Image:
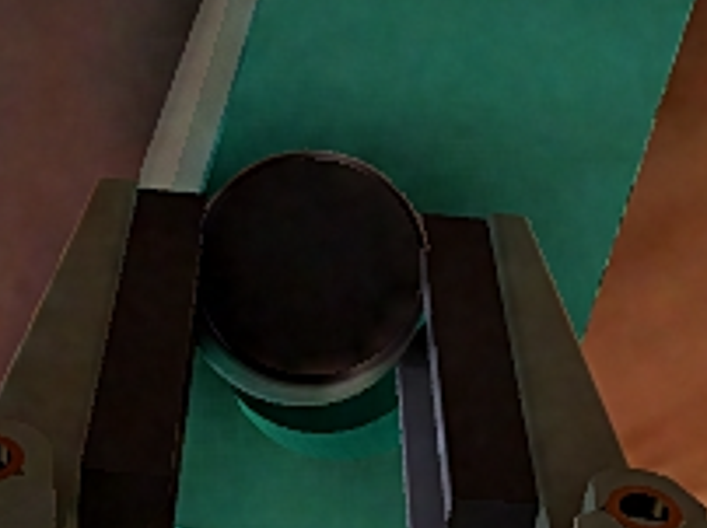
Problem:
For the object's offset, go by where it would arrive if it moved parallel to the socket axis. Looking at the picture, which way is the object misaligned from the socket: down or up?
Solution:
Up
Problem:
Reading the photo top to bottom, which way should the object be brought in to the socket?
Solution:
Toward the bottom
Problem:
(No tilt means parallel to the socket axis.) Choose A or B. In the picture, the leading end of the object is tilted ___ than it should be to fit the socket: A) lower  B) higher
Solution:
A
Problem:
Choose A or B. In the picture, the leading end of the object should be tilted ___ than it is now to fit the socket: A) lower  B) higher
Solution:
B
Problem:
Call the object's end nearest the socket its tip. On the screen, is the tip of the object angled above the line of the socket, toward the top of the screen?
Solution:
No
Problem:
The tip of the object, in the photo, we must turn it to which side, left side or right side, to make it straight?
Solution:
left
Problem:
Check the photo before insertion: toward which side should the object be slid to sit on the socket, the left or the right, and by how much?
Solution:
The right, 7.5 mm
